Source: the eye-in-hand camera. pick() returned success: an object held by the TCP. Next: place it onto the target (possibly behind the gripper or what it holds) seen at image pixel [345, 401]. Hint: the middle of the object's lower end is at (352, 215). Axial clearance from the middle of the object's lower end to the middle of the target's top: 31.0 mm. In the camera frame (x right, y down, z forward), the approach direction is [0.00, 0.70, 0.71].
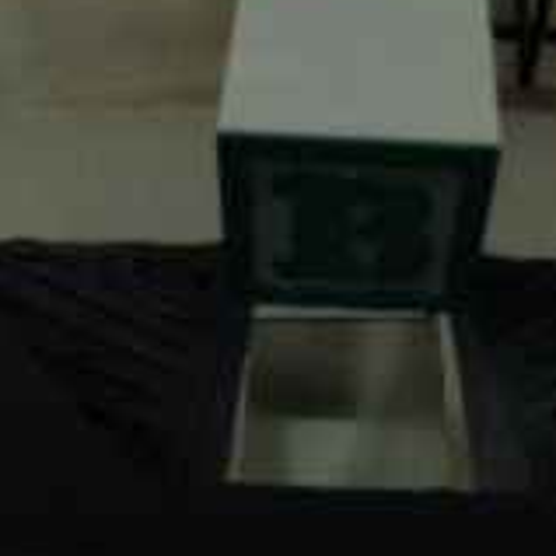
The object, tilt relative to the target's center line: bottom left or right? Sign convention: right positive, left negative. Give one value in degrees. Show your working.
Bottom at (352, 215)
20 mm back along its center line: (359, 103)
If it were straight, that would be at (354, 104)
The difference has a component of 4.5 px right
At about 8.64 px/mm, that's 4.5 / 8.64 = 0.5 mm
Its back end leans asin(0.5 / 20) = 1° that way, so its bottom points left
Answer: -1
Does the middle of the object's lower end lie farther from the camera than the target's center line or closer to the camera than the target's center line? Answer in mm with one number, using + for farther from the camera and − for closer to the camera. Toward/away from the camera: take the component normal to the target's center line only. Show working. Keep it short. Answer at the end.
Bottom at (352, 215), target at (345, 401)
Gap along the axis ≈ 31.0 mm
Pushed straight on, it lands at (349, 346)
Its miss has a component of 54.3 px farther from the camera
Scale that way ≈ 5.73 px/mm
Offset = 54.3 / 5.73 = 9.5 mm
Answer: +9.5
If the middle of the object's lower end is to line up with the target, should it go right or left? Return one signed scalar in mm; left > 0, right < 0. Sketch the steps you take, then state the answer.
Bottom at (352, 215), target at (345, 401)
Gap along the axis ≈ 31.0 mm
Pushed straight on, it lands at (349, 346)
Its miss has a component of 2.6 px right
Scale that way ≈ 6.79 px/mm
Offset = 2.6 / 6.79 = 0.4 mm
Answer: +0.4
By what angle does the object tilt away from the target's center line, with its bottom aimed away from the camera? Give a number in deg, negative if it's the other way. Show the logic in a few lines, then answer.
Bottom at (352, 215)
20 mm back along its center line: (359, 103)
If it were straight, that would be at (354, 104)
The difference has a component of 1.3 px farther from the camera
At about 6.07 px/mm, that's 1.3 / 6.07 = 0.2 mm
Its back end leans asin(0.2 / 20) = 1° that way, so its bottom points closer to the camera
Answer: -1
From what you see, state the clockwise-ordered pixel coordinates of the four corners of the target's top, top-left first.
(247, 316), (439, 314), (453, 492), (240, 494)
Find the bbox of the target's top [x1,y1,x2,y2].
[240, 314, 453, 494]
